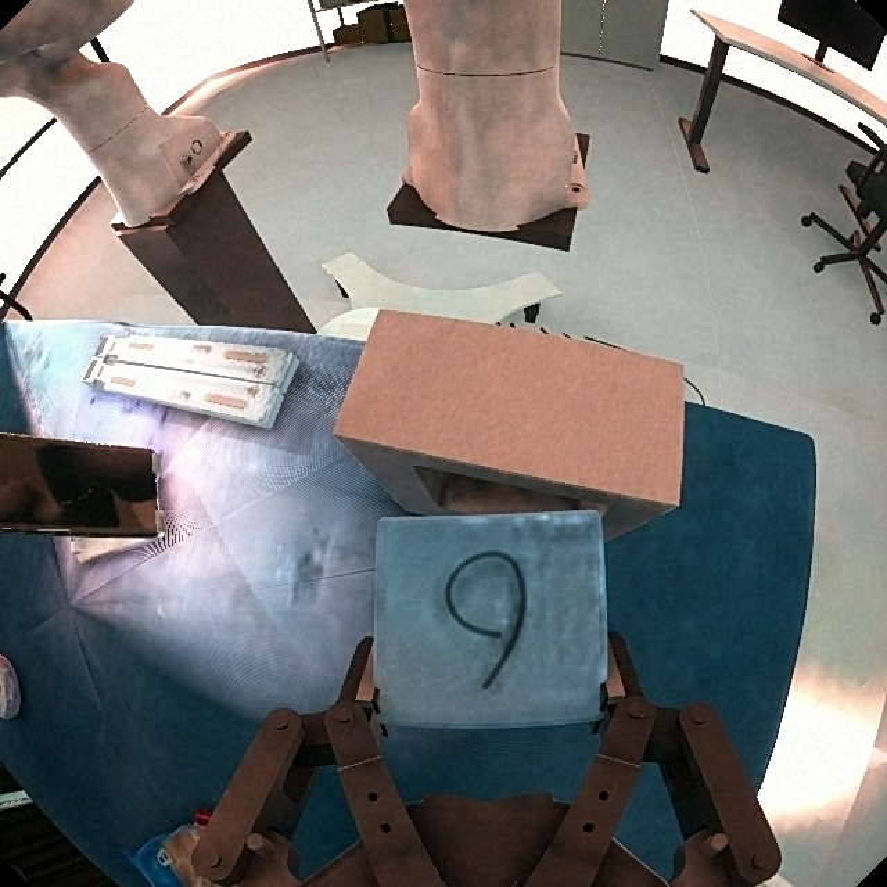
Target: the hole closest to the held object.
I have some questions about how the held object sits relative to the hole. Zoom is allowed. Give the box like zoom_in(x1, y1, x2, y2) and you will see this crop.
zoom_in(320, 320, 810, 810)
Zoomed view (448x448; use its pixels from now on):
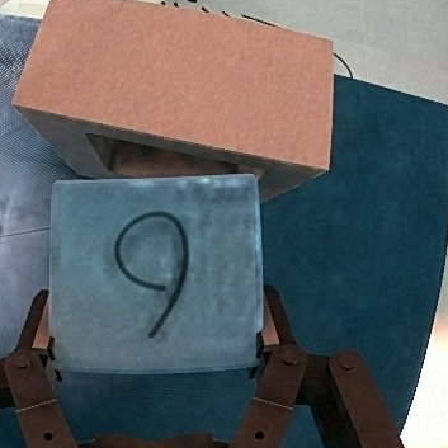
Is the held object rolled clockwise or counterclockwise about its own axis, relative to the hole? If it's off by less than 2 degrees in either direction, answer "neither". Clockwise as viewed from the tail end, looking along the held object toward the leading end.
neither
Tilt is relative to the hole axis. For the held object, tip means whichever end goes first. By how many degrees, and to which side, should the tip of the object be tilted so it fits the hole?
15° to the right
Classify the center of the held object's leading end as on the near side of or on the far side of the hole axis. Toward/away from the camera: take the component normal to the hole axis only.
Near side
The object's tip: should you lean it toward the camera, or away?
away
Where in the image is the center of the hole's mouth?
(172, 171)
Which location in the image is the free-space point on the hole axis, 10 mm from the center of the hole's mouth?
(168, 192)
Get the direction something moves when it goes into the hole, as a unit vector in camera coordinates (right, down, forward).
[0.25, -0.92, 0.31]
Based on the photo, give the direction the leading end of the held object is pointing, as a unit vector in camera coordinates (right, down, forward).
[-0.01, -0.96, 0.29]
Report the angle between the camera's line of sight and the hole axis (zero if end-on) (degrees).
78
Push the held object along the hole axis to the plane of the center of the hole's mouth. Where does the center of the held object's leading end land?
(161, 160)
